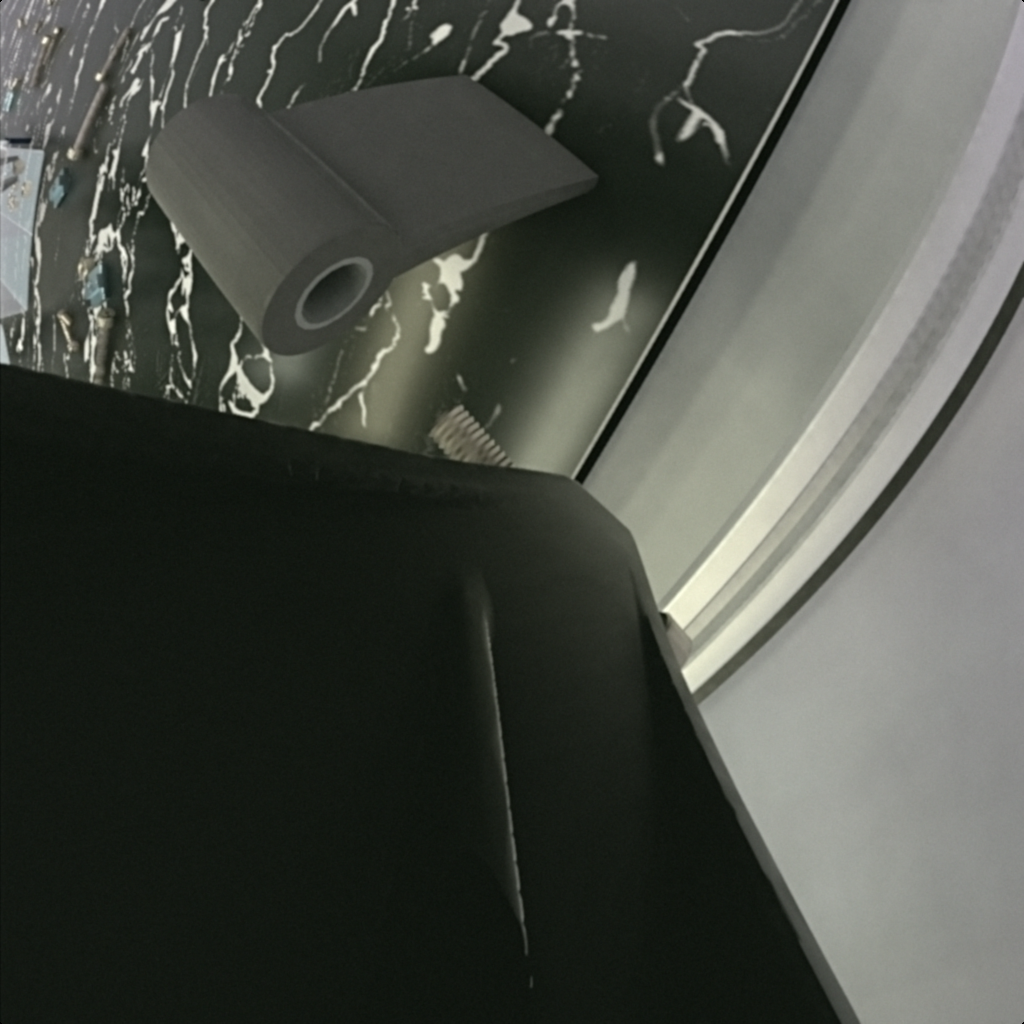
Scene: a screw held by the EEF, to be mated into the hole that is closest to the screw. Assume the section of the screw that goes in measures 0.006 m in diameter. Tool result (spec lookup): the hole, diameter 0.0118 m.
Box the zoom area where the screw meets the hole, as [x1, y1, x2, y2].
[210, 170, 550, 510]
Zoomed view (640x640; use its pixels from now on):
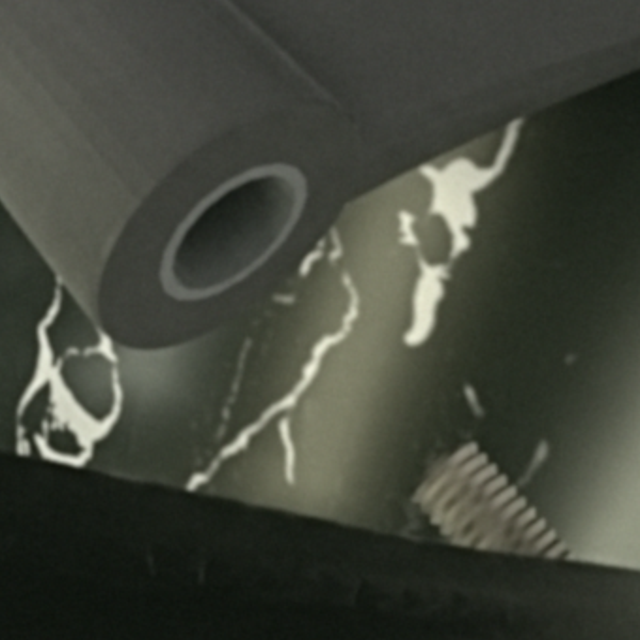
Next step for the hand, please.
It's lined up and straight, so guide it straight in.
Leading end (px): (438, 466)
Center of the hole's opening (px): (235, 233)
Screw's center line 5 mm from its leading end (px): (486, 519)
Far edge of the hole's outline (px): (257, 259)
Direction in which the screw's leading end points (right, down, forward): [-0.67, -0.74, -0.05]
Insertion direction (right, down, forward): [-0.66, -0.75, -0.04]
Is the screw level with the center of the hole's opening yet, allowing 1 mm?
No
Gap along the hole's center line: 25.6 mm
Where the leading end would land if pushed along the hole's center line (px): (226, 228)
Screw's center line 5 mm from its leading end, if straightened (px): (485, 519)
